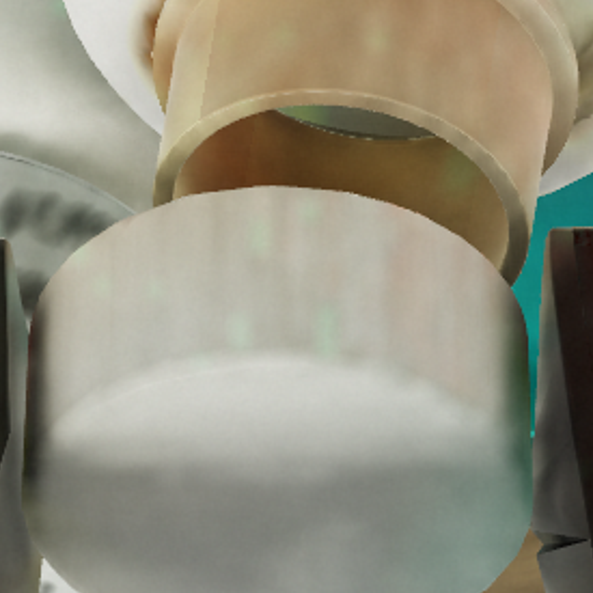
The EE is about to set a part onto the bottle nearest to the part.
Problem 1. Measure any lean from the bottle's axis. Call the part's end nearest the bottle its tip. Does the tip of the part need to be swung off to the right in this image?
Yes.

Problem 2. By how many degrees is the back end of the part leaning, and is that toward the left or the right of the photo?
8°, toward the right.

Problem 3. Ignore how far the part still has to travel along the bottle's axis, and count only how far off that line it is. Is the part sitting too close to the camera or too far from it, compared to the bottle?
Too far

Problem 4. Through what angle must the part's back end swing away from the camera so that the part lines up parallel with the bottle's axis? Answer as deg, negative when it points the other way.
+1

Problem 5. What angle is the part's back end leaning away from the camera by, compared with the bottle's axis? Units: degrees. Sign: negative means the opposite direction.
-1

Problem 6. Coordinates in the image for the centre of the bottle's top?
(337,228)

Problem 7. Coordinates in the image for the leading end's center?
(277,350)

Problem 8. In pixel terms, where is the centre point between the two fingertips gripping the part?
(275,331)

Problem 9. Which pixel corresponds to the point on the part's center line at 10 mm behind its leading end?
(276,500)

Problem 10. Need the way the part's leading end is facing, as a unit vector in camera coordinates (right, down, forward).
[0.03, -0.75, 0.66]

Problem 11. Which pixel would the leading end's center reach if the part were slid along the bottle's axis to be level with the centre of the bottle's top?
(298,245)
